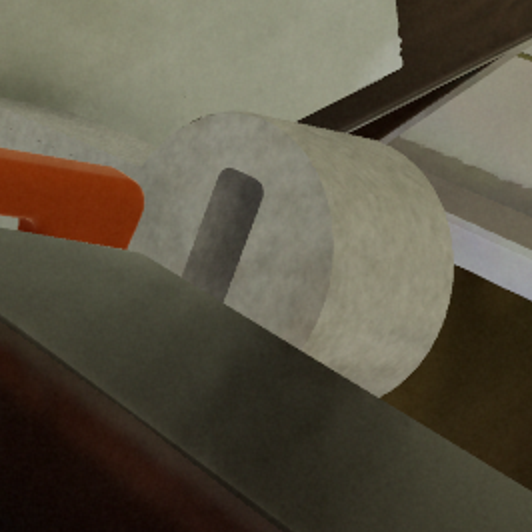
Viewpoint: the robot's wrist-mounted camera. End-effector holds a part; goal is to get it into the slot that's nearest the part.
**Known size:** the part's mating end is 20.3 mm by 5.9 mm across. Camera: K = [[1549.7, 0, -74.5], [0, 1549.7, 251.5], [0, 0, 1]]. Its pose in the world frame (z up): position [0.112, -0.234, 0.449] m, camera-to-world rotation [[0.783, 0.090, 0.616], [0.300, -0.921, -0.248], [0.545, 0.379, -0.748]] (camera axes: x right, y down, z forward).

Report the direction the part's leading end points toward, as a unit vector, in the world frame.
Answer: [1.00, 0.00, -0.05]
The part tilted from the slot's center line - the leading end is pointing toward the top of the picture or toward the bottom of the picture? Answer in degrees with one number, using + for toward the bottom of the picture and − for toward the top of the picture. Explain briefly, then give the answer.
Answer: Leading end at (110, 253)
10 mm back along its center line: (50, 246)
If it were straight, that would be at (48, 245)
The difference has a component of 1.0 px toward the bottom of the picture
At about 8.77 px/mm, that's 1.0 / 8.77 = 0.1 mm
Its tail end leans asin(0.1 / 10) = 1° that way, so its leading end points toward the top of the picture
=> -1
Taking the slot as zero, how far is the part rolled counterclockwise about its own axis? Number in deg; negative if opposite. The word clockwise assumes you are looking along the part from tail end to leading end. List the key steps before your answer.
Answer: Across its leading end, its midline runs from (80, 320) to (140, 183)
Matched to the slot, that would run from (85, 323) to (135, 180)
So it's rolled about 5° clockwise
=> -5
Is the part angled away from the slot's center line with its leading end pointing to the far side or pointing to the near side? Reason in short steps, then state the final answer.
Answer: If it were straight, the part would be seen about 45° from end-on
It's seen about 42° from end-on
Its tail end leans 45 - 42 = 3° to the near side, so its leading end points to the far side
=> Far side
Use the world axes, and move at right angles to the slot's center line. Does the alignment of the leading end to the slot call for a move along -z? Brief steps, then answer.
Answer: Move toward the bottom of the picture ≈ -1.3 mm, along [0.00, -0.96, 0.29]
Move to the far side ≈ 2.6 mm, along [0.00, -0.29, -0.96]
z: -1.3 × 0.29 + 2.6 × -0.96 = -2.9 mm
=> Yes
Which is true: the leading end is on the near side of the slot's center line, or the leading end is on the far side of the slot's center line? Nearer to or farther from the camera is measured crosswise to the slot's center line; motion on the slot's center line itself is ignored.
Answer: Near side
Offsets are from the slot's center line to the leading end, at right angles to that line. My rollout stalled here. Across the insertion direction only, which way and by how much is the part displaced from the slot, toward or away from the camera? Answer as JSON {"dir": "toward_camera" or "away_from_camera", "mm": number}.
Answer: {"dir": "toward_camera", "mm": 2.6}
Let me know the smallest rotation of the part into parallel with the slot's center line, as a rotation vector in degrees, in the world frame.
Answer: [0, -3, 0]
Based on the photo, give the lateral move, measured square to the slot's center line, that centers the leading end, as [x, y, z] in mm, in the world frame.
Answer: [0.0, 0.5, -2.8]
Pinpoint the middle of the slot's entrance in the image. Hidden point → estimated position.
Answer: (214, 256)
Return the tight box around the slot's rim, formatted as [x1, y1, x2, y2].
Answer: [164, 163, 267, 349]
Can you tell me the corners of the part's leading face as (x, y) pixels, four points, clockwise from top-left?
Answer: (124, 173), (157, 194), (96, 332), (65, 308)
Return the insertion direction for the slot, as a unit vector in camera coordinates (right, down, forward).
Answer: [0.78, 0.09, 0.62]
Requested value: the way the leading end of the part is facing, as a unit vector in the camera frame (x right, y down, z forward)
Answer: [0.75, 0.07, 0.65]
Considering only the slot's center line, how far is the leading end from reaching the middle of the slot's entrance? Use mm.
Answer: 21.1 mm
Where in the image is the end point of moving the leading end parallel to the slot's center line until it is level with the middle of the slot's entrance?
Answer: (228, 267)
